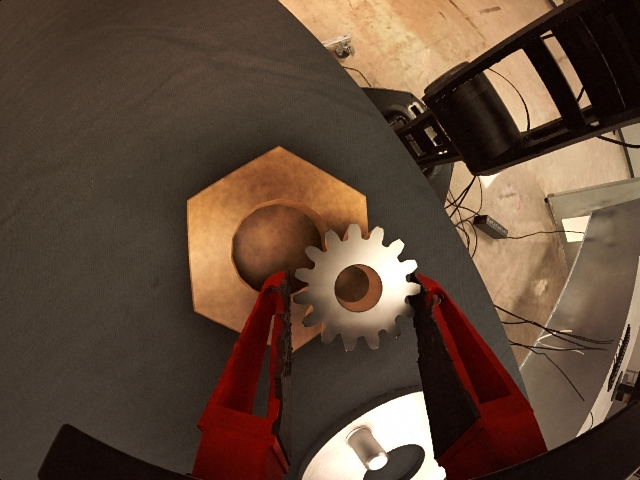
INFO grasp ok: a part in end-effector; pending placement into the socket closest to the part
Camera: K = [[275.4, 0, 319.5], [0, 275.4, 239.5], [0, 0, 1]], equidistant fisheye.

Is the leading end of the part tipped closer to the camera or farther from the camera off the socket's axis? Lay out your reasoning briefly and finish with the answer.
If it were straight, the part would be seen about 24° from end-on
It's seen about 6° from end-on
Its tail end leans 24 - 6 = 18° closer to the camera, so its leading end points farther from the camera
So: Farther
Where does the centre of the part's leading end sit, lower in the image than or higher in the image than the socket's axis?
Lower
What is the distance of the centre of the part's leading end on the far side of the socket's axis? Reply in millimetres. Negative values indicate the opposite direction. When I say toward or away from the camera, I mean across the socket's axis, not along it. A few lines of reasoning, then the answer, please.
Leading end at (351, 284), socket at (283, 250)
Gap along the axis ≈ 7.9 mm
Pushed straight in, it lands at (344, 282)
Its miss has a component of 67.3 px farther from the camera
Scale that way ≈ 2.29 px/mm
Offset = 67.3 / 2.29 = 29.4 mm
So: 29.4
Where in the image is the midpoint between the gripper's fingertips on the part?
(353, 280)
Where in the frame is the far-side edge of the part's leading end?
(399, 296)
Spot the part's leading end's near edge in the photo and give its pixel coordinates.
(301, 270)
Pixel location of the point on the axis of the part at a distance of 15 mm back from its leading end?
(355, 286)
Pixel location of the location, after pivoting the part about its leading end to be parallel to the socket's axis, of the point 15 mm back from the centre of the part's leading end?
(367, 289)
